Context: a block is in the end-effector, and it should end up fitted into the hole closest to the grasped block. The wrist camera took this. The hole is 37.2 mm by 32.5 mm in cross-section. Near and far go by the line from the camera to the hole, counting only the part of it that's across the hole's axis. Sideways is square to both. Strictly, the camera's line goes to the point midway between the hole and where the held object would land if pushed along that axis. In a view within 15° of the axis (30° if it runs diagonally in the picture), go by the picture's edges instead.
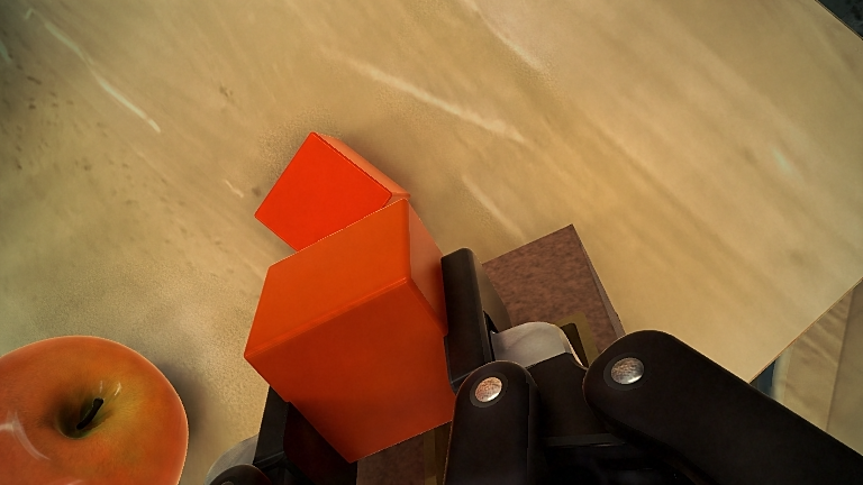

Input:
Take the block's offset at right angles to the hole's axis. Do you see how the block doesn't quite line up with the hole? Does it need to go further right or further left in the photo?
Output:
It needs to go further right.
